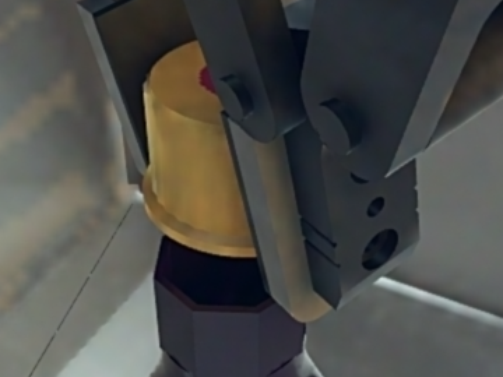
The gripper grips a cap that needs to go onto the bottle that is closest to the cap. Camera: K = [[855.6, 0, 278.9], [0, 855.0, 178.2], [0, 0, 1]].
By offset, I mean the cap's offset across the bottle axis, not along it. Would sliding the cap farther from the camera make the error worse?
Yes
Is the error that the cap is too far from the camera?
Yes
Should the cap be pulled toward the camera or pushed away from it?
pulled
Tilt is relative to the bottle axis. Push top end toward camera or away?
toward
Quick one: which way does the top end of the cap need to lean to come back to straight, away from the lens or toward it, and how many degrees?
Toward the lens, 2°
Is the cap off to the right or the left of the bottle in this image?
The right
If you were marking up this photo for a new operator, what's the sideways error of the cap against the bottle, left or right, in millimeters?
Right, 3.0 mm
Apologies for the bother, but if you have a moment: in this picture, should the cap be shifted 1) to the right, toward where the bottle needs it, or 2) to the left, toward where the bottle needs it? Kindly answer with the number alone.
2
